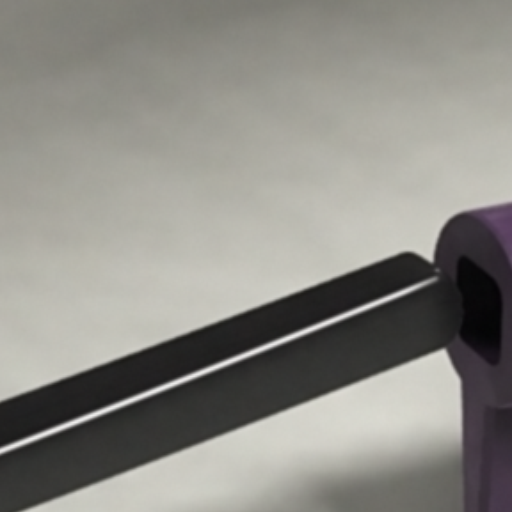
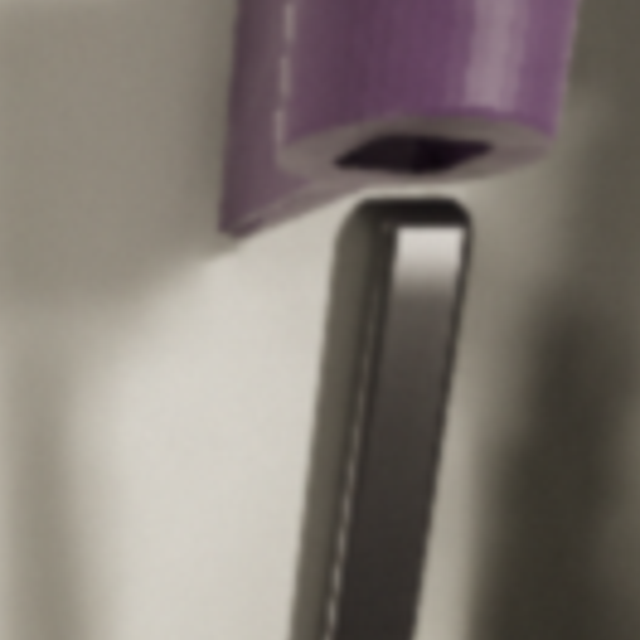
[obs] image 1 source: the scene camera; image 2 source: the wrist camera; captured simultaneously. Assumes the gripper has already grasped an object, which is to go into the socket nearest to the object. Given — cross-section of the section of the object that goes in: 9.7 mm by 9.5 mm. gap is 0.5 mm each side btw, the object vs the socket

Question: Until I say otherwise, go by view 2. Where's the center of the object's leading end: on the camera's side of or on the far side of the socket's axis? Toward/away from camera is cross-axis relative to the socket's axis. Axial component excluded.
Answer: camera's side
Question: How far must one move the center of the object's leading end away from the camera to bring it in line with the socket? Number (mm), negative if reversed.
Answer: 2.8
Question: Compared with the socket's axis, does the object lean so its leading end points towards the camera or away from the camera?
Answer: towards
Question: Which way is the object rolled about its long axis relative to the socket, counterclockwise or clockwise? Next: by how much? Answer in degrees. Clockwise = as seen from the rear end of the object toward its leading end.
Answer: counterclockwise, 2°
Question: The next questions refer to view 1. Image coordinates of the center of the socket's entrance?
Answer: (478, 310)
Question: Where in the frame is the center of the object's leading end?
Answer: (446, 291)
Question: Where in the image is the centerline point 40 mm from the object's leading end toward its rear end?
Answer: (119, 415)
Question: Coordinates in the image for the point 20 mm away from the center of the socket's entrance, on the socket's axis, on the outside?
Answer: (315, 345)
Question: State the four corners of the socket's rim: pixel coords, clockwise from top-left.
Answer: (456, 248), (503, 285), (500, 373), (454, 334)
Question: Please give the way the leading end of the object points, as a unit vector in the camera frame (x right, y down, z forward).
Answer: [0.85, -0.33, 0.41]
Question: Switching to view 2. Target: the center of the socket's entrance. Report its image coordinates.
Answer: (411, 155)
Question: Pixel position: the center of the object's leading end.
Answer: (408, 196)
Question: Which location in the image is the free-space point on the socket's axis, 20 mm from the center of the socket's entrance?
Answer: (377, 425)
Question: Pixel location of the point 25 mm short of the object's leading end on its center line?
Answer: (363, 526)
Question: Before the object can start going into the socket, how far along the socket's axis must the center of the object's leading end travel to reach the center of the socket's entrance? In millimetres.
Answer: 3.4 mm
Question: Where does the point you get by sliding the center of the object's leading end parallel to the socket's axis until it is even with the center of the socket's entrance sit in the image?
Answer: (414, 146)
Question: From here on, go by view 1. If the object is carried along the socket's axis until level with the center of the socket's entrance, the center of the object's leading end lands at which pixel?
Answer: (473, 285)
